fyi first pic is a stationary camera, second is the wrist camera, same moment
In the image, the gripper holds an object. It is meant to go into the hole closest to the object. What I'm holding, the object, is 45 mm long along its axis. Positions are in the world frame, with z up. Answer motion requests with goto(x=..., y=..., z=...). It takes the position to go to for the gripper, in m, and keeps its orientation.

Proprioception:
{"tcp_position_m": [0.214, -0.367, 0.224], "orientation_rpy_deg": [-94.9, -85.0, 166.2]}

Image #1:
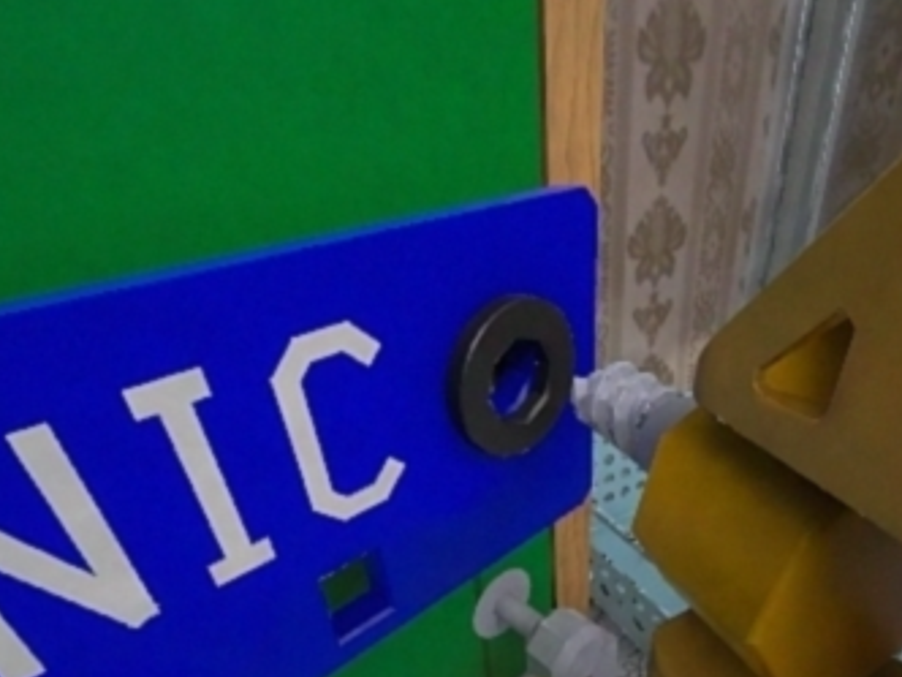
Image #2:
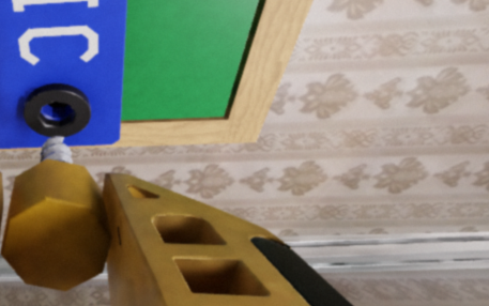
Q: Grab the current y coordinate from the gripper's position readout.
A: -0.367 m
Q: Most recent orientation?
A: [-94.9, -85.0, 166.2]
